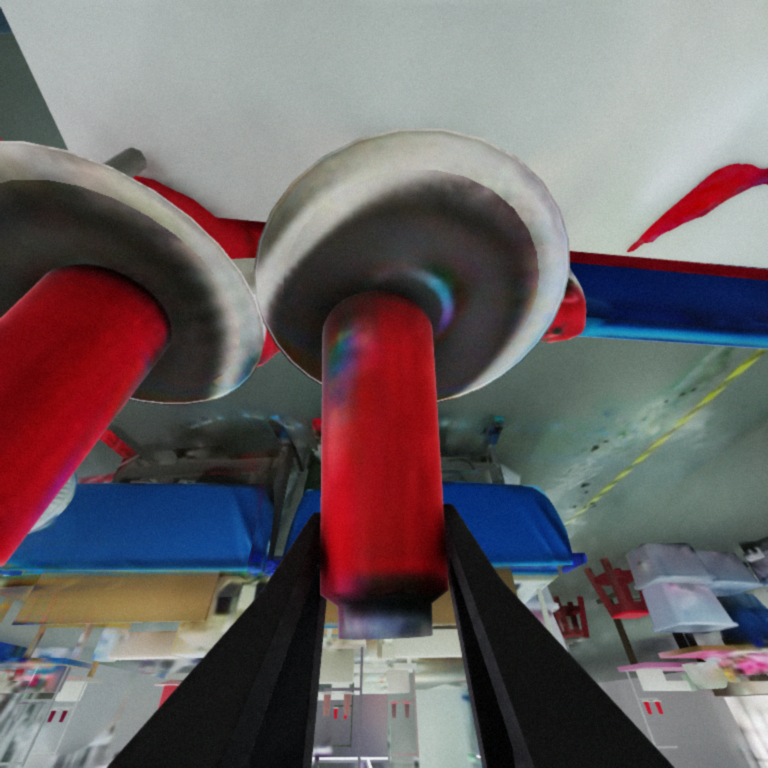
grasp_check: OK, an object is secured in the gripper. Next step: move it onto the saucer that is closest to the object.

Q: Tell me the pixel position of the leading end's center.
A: (377, 329)
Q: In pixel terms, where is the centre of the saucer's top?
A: (409, 308)
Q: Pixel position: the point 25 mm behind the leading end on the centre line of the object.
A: (378, 376)
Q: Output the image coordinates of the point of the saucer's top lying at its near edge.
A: (408, 126)
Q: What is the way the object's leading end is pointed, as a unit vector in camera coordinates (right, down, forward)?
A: [-0.03, -0.83, 0.55]
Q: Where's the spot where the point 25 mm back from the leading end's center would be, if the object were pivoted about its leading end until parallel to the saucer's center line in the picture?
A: (377, 369)
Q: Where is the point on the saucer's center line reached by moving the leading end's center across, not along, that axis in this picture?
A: (410, 318)
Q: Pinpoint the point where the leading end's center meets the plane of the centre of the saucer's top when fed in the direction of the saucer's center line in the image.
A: (377, 319)
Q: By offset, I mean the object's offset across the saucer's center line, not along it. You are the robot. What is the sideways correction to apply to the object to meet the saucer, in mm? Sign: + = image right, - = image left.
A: +15 mm
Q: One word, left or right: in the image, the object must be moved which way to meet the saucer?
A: right
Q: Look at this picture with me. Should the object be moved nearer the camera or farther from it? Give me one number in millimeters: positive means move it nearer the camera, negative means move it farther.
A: +5 mm
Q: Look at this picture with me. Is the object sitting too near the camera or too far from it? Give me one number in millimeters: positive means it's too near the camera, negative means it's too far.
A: -5 mm
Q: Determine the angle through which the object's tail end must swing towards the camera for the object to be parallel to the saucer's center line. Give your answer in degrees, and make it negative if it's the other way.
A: 10
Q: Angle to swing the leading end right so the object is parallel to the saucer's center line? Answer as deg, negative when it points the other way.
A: 1
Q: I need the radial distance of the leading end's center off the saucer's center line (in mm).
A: 15
